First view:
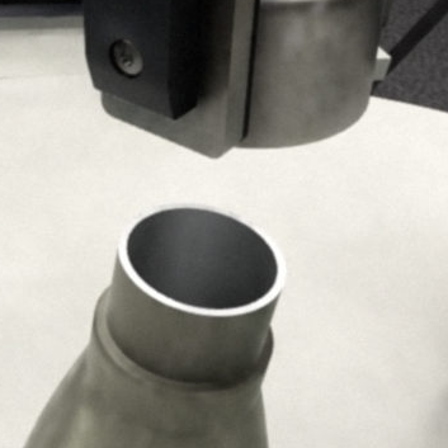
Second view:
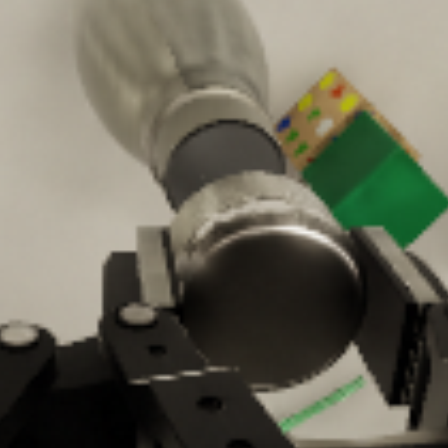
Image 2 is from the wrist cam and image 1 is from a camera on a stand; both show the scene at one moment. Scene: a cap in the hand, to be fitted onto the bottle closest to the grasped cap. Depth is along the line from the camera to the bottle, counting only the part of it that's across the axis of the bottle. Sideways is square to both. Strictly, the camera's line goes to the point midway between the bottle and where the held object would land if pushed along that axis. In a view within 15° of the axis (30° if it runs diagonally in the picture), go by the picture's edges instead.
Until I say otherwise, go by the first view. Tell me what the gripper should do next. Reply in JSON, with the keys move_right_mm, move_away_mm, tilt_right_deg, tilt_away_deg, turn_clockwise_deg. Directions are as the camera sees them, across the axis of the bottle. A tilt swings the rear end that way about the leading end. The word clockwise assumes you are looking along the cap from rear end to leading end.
{"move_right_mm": -0.3, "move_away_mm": 2.5, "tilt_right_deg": 9, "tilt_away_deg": 0, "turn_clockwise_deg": 0}
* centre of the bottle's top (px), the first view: (203, 255)
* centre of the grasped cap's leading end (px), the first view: (245, 93)
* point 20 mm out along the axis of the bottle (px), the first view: (225, 168)
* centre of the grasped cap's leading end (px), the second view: (249, 256)
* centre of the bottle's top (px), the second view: (225, 177)
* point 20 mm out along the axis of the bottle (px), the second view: (243, 214)
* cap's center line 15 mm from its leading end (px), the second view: (262, 286)
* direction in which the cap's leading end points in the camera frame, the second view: [-0.06, -0.37, 0.93]
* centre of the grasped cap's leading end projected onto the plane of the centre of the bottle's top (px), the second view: (216, 182)
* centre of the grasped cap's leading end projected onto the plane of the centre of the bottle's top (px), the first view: (202, 263)
